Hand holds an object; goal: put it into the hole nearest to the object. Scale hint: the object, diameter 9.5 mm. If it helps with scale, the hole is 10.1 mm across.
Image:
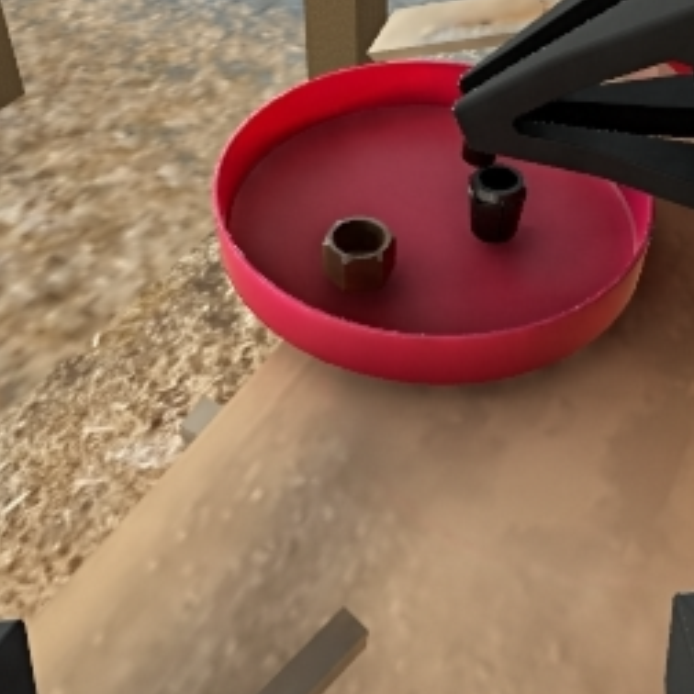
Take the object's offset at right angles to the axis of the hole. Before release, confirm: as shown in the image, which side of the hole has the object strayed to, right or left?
Left

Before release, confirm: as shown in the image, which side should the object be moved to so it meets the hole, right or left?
Right

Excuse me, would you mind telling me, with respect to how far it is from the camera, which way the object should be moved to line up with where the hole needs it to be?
Nearer the camera
